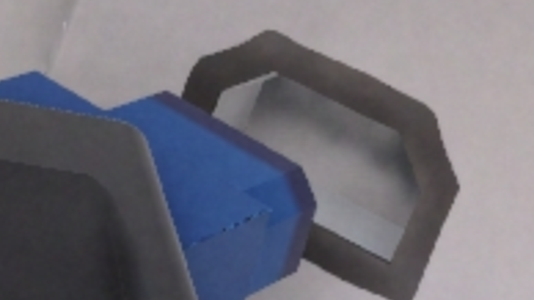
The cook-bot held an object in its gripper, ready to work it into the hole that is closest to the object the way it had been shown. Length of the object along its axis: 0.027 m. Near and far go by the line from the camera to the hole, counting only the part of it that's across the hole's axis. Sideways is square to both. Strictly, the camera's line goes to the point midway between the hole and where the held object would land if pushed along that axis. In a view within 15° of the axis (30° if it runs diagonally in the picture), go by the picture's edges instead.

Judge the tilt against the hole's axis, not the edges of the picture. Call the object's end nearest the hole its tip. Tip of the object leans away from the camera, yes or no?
No

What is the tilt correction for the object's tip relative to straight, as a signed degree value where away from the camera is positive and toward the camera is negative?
+19°

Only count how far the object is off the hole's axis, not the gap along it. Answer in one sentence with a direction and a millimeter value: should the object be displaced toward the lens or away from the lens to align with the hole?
It should be displaced 2.4 mm toward the lens.

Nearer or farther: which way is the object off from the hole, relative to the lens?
Farther

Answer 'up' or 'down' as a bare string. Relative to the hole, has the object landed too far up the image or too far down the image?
up
